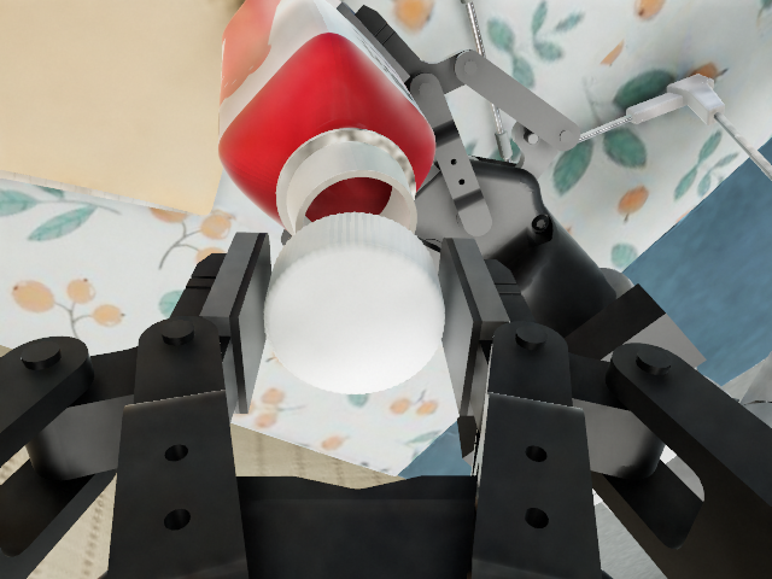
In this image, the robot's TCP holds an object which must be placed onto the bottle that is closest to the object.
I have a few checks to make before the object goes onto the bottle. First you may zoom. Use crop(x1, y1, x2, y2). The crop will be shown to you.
crop(180, 160, 460, 440)
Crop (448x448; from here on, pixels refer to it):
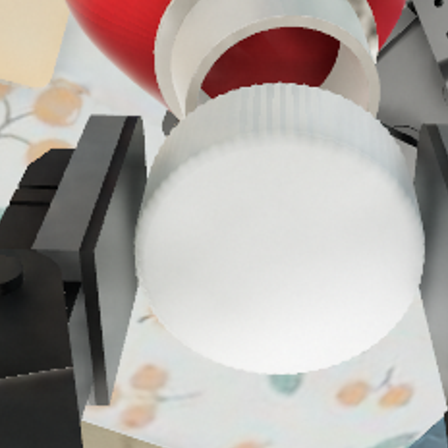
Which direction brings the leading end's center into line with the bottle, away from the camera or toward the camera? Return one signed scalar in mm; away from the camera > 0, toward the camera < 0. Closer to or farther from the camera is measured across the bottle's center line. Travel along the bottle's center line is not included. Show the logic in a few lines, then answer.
Leading end at (280, 205), bottle at (284, 107)
Gap along the axis ≈ 19.5 mm
Pushed straight on, it lands at (260, 135)
Its miss has a component of 19.4 px away from the camera
Scale that way ≈ 4.94 px/mm
Offset = 19.4 / 4.94 = 3.9 mm
Answer: -3.9
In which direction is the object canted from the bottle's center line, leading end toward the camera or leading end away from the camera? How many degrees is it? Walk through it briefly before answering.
If it were straight, the object would be seen about 40° from end-on
It's seen about 30° from end-on
Its rear end leans 40 - 30 = 10° toward the camera, so its leading end points away from the camera
Answer: Away, 10°
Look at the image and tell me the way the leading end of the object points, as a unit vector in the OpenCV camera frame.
[-0.04, -0.51, 0.86]
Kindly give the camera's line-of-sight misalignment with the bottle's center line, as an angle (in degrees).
34°
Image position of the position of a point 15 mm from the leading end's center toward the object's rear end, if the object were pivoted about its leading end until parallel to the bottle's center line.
(299, 270)
